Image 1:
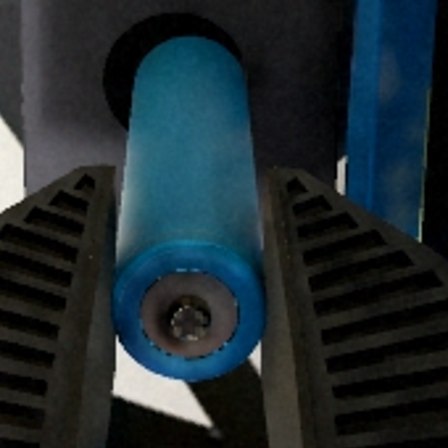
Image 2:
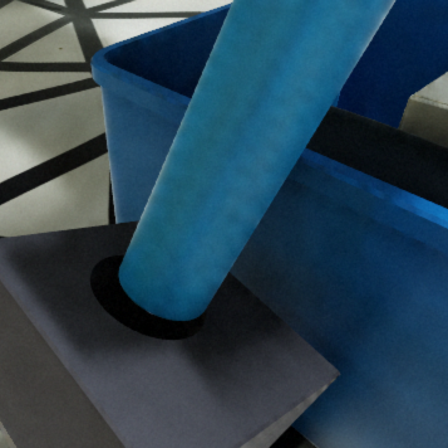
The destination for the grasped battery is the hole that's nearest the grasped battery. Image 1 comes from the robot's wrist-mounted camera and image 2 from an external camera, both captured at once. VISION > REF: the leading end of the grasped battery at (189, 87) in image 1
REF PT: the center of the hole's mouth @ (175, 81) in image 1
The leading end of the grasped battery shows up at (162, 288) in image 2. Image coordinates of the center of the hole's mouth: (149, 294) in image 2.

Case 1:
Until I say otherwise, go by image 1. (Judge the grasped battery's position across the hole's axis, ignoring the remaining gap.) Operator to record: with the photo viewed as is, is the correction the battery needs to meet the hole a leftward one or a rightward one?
Leftward

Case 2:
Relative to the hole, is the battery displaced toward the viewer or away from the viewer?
Away from the viewer

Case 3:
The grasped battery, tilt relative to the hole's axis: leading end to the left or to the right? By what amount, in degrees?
Right, 1 deg

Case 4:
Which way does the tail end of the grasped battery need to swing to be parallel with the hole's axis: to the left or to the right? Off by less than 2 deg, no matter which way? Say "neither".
neither

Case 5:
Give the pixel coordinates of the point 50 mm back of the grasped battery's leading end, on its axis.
(189, 241)

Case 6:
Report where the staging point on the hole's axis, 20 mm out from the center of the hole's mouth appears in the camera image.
(175, 132)

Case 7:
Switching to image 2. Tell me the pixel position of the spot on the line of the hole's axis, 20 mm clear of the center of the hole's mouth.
(193, 205)

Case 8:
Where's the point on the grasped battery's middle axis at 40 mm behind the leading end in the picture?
(269, 80)

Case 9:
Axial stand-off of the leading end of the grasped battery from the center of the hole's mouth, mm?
1.3 mm

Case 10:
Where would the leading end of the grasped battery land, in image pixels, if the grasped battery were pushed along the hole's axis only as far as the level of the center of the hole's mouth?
(159, 293)

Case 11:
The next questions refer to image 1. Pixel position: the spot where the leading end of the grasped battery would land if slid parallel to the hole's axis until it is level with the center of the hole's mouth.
(189, 84)
